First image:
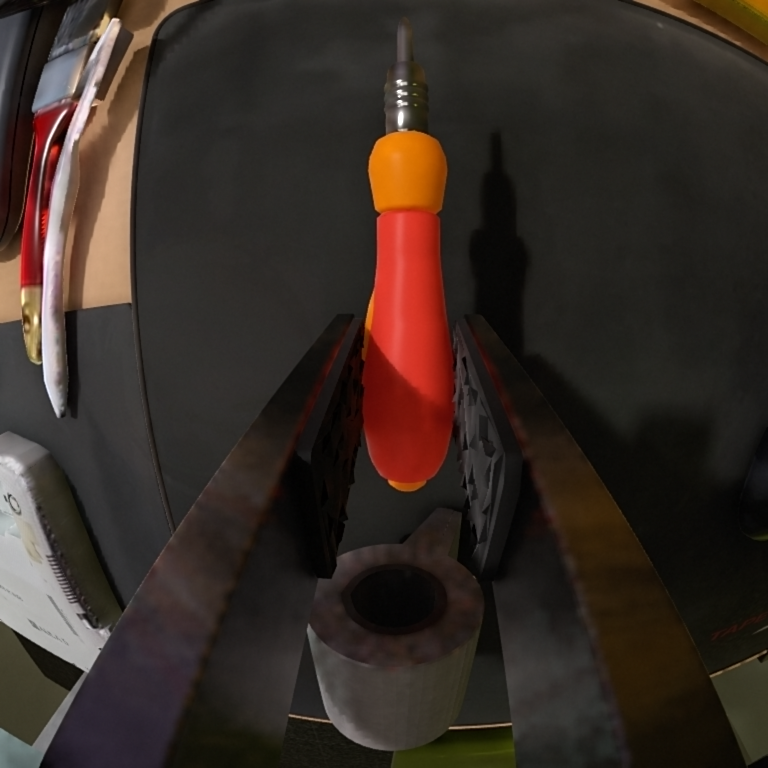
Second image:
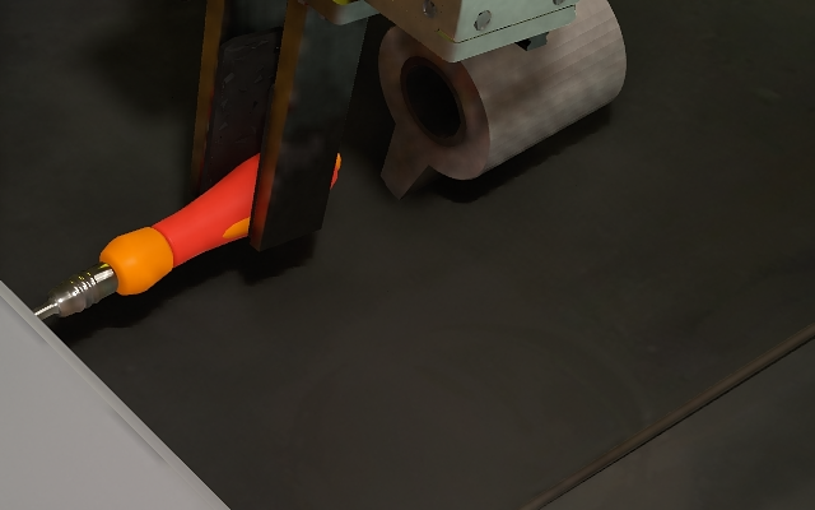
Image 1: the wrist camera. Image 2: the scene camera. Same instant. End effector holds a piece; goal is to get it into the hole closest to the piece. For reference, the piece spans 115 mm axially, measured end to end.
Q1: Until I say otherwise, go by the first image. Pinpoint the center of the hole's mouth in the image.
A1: (393, 596)

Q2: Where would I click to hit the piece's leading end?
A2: (407, 487)

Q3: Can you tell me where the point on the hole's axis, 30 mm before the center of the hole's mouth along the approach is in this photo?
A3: (393, 510)

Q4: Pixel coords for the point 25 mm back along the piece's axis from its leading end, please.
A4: (408, 387)

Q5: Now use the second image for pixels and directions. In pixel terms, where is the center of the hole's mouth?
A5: (433, 102)

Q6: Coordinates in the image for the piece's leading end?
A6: (335, 153)

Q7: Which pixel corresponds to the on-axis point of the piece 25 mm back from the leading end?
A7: (267, 190)

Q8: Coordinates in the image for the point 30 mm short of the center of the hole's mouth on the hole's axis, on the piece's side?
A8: (355, 144)

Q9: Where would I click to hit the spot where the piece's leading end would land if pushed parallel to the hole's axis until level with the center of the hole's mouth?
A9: (426, 104)

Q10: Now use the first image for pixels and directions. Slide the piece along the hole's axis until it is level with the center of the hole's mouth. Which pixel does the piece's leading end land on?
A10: (404, 589)

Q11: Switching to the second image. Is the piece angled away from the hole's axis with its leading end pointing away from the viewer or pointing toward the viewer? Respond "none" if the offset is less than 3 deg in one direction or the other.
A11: none

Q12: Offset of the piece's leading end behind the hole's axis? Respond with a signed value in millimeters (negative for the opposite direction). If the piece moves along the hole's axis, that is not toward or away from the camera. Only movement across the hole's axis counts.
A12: 4

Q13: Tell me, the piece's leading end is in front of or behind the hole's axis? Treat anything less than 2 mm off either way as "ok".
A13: Behind
